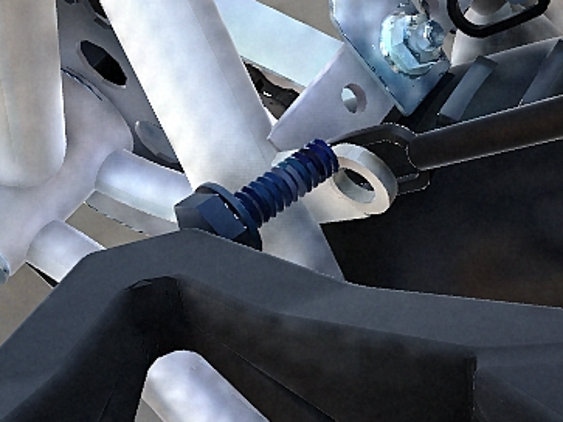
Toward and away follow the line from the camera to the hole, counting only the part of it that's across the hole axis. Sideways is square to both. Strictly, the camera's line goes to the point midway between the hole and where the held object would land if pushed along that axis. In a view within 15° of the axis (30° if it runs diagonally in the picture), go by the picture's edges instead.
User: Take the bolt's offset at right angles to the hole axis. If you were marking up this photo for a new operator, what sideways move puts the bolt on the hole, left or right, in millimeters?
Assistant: Right, 6 mm

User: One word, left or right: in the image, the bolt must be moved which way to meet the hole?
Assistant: right

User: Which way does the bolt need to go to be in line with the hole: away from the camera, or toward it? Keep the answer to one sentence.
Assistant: It needs to go away from the camera.

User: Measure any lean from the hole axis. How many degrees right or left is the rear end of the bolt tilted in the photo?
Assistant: 14° left.

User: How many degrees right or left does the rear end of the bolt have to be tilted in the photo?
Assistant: 14° right.
